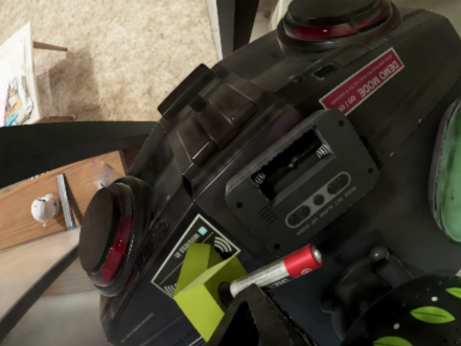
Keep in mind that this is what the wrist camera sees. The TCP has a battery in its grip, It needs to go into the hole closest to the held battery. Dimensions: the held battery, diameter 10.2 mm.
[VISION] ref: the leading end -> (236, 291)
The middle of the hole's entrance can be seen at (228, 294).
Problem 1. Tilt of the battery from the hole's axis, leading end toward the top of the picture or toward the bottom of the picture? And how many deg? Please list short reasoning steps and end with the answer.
Leading end at (236, 291)
30 mm back along its center line: (289, 267)
If it were straight, that would be at (288, 268)
The difference has a component of 0.4 px toward the top of the picture
At about 2.36 px/mm, that's 0.4 / 2.36 = 0.2 mm
Its rear end leans asin(0.2 / 30) = 0° that way
Answer: 0°
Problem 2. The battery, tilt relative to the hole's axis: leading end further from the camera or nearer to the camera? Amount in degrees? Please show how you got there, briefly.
If it were straight, the battery would be seen about 51° from end-on
It's seen about 53° from end-on
Its rear end leans 53 - 51 = 2° further from the camera, so its leading end points nearer to the camera
Answer: nearer, 2°
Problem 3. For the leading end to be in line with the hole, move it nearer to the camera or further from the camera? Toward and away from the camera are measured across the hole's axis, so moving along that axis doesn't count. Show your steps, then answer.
Leading end at (236, 291), hole at (228, 294)
Gap along the axis ≈ 3.5 mm
Pushed straight in, it lands at (231, 293)
Its miss has a component of 4.0 px further from the camera
Scale that way ≈ 1.35 px/mm
Offset = 4.0 / 1.35 = 3.0 mm
Answer: nearer
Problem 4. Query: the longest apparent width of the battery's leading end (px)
21 px
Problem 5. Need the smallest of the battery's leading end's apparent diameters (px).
13 px
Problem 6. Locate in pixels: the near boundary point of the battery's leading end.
(230, 293)
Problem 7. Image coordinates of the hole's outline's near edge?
(220, 297)
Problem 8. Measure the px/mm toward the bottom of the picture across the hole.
2.1
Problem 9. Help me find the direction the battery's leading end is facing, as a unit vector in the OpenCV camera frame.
[-0.79, 0.50, 0.36]
